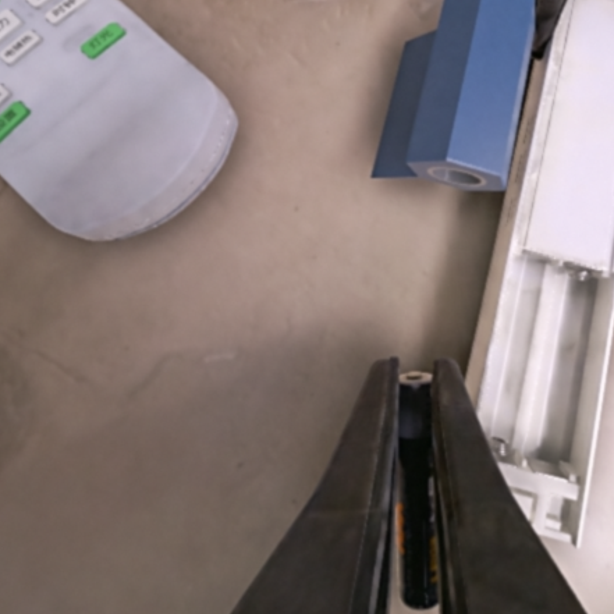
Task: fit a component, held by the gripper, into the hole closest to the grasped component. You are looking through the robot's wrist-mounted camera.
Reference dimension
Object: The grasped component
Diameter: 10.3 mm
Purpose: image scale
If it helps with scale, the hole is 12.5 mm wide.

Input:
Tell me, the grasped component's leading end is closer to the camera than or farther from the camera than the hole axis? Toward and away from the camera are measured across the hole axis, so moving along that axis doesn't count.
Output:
Farther

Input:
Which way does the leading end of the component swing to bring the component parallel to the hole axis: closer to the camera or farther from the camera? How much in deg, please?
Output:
Farther, 2.0°

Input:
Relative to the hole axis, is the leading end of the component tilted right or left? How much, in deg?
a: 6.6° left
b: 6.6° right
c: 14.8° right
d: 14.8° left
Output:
d

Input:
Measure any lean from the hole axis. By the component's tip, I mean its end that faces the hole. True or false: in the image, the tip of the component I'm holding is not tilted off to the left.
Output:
False

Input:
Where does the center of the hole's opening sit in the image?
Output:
(456, 177)

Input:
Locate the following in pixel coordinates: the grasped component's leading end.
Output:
(414, 373)

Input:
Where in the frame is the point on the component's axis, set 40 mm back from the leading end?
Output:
(421, 571)

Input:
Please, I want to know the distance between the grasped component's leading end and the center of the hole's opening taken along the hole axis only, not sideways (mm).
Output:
47.2 mm

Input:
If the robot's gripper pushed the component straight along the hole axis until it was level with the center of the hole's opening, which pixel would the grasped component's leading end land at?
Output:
(454, 181)

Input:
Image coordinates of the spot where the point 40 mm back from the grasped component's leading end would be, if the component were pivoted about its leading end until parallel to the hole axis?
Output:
(372, 569)

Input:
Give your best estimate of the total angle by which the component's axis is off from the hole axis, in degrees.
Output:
15.0°
